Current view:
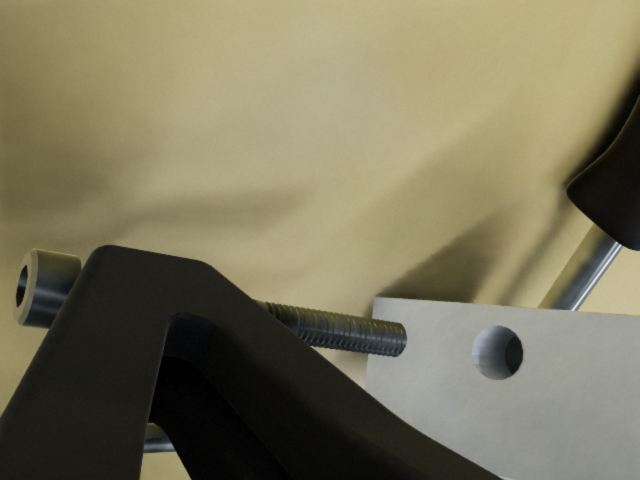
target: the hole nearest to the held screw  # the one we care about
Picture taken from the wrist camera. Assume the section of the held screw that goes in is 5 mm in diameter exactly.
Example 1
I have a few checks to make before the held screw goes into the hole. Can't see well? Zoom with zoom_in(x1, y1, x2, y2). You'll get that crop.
zoom_in(250, 120, 610, 480)
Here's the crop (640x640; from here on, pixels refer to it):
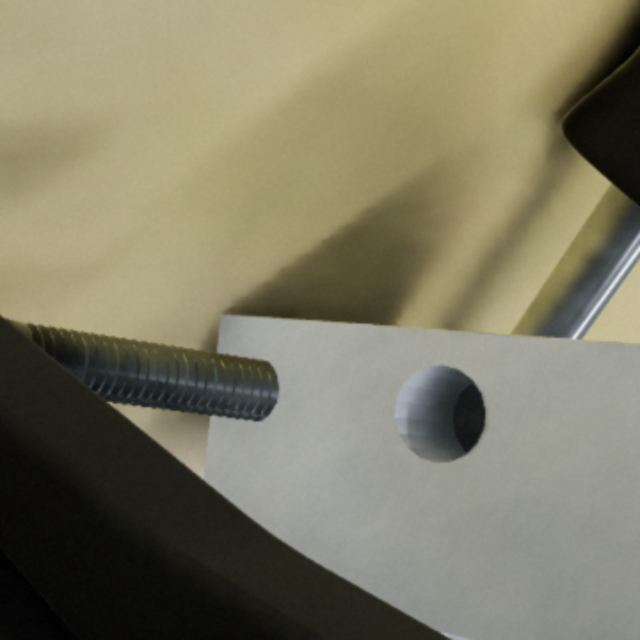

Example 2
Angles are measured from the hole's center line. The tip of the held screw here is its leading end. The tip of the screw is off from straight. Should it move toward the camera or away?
away

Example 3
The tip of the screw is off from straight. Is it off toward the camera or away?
toward

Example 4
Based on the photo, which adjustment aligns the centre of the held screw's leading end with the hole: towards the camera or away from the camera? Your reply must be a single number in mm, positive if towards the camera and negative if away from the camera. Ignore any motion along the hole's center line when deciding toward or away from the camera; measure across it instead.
2.1

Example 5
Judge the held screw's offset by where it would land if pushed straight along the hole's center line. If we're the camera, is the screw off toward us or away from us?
away from us

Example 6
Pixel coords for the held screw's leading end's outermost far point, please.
[244, 389]

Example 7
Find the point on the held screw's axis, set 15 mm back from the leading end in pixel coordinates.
[107, 368]

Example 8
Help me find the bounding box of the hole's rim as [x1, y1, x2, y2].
[395, 365, 485, 462]

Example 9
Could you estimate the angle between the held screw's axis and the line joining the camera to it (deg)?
51.0°

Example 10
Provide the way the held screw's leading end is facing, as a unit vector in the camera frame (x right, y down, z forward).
[0.83, 0.18, 0.53]

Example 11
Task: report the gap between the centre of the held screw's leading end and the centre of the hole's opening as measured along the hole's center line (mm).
28.8 mm

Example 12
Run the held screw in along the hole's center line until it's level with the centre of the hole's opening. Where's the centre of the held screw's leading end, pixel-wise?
[419, 410]
